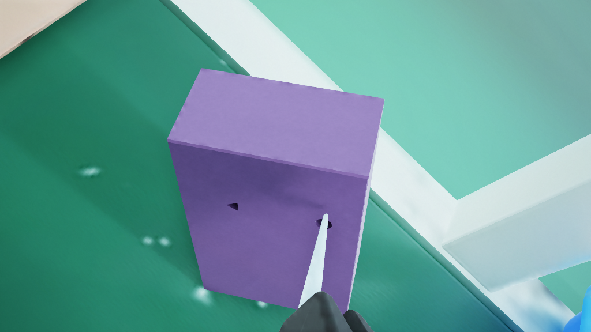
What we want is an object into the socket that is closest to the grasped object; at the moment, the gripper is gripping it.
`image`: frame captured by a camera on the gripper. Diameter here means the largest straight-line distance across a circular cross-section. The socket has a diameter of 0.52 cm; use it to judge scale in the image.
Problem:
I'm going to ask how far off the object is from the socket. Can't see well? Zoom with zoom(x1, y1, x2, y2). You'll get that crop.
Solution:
zoom(230, 160, 380, 310)
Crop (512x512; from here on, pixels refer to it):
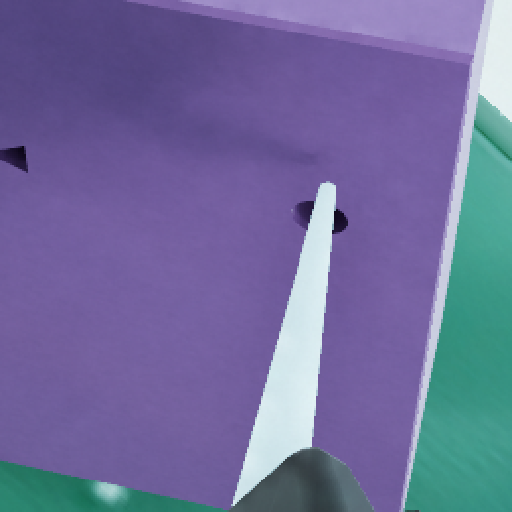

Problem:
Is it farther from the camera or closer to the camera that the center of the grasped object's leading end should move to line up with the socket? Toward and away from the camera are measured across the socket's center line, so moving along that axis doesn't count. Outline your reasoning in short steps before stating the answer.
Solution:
Leading end at (328, 188), socket at (319, 217)
Gap along the axis ≈ 3.0 mm
Pushed straight in, it lands at (335, 160)
Its miss has a component of 59.9 px closer to the camera
Scale that way ≈ 6.33 px/mm
Offset = 59.9 / 6.33 = 9.5 mm
Final answer: farther

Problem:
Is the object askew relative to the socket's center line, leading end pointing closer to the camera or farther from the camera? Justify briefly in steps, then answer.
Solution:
Leading end at (328, 188)
20 mm back along its center line: (294, 373)
If it were straight, that would be at (277, 394)
The difference has a component of 21.0 px closer to the camera
At about 6.1 px/mm, that's 21.0 / 6.1 = 3.4 mm
Its tail end leans asin(3.4 / 20) = 10° that way, so its leading end points farther from the camera
Final answer: farther

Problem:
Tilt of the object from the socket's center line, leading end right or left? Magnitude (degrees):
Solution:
left, 2°

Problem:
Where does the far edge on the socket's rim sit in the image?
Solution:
(315, 233)

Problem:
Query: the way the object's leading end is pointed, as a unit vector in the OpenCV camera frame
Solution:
[0.17, -0.66, 0.73]

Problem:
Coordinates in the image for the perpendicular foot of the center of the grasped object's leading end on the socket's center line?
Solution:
(312, 245)
